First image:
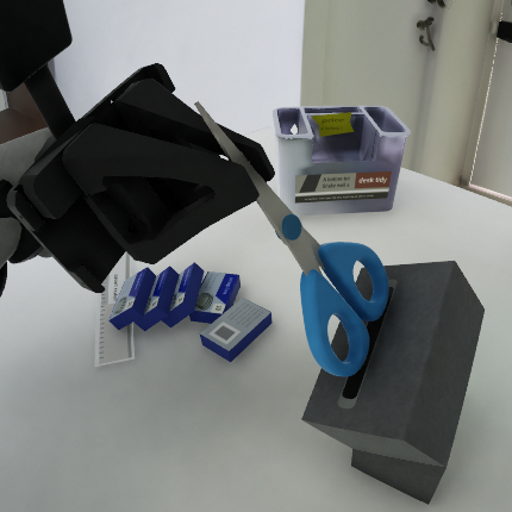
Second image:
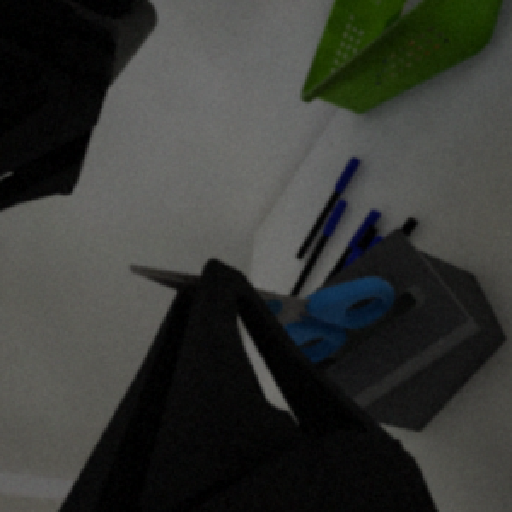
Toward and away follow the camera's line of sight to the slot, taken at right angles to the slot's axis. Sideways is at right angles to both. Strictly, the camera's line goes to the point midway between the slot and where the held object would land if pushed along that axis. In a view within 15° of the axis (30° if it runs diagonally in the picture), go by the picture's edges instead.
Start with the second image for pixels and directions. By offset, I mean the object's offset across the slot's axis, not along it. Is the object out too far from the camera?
Yes
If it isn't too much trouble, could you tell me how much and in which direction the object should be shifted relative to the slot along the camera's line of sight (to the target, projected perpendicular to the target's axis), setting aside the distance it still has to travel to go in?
3 mm toward the camera
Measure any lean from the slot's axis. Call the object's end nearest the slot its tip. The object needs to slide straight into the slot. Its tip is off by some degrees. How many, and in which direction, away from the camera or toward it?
5 degrees, toward the camera.
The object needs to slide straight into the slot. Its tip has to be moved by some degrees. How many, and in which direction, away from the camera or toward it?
5 degrees, away from the camera.
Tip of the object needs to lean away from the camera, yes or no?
Yes
